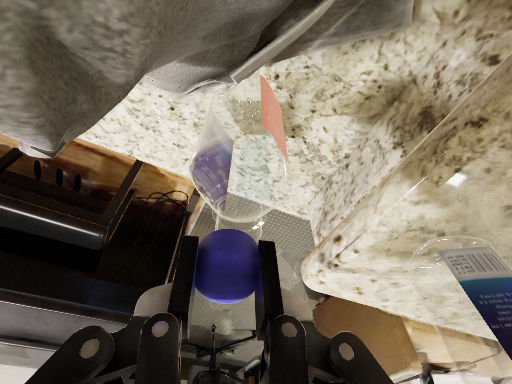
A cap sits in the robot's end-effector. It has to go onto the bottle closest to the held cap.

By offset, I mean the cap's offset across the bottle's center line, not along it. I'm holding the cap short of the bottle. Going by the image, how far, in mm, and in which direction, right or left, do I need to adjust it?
4 mm, right
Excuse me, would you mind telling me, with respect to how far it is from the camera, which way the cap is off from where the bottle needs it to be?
Too far from the camera
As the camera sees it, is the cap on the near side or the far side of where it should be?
the far side
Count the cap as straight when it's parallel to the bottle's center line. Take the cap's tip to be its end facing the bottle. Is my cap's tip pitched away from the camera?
Yes.
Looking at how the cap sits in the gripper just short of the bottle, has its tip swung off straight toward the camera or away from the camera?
Its tip has swung 14° away from the camera.
